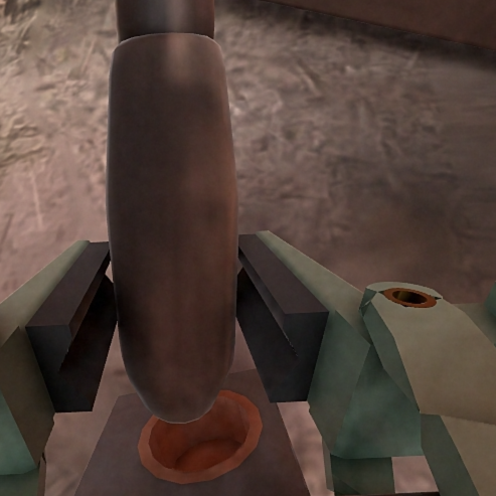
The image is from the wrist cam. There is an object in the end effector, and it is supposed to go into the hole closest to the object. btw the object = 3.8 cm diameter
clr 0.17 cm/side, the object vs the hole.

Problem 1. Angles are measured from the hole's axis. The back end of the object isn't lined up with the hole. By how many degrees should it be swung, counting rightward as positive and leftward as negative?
-11.6°
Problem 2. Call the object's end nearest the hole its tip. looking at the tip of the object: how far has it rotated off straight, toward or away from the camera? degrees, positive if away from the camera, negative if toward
+16.3°
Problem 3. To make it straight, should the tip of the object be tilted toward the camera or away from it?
The tip should be tilted 16.3° toward the camera.
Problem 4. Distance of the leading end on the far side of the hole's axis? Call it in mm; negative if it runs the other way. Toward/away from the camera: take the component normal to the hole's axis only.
0.9
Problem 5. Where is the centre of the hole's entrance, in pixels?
(197, 427)
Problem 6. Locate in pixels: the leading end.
(179, 396)
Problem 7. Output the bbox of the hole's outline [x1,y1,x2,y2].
[148, 395, 249, 471]
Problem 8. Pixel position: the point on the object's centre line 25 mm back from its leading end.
(177, 346)
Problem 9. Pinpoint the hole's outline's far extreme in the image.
(187, 399)
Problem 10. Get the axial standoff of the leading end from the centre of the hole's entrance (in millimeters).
16.4
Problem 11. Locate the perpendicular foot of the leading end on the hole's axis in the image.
(186, 394)
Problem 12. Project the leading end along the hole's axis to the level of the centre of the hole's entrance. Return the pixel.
(190, 428)
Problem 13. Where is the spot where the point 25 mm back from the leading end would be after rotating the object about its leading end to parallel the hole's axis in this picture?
(160, 340)
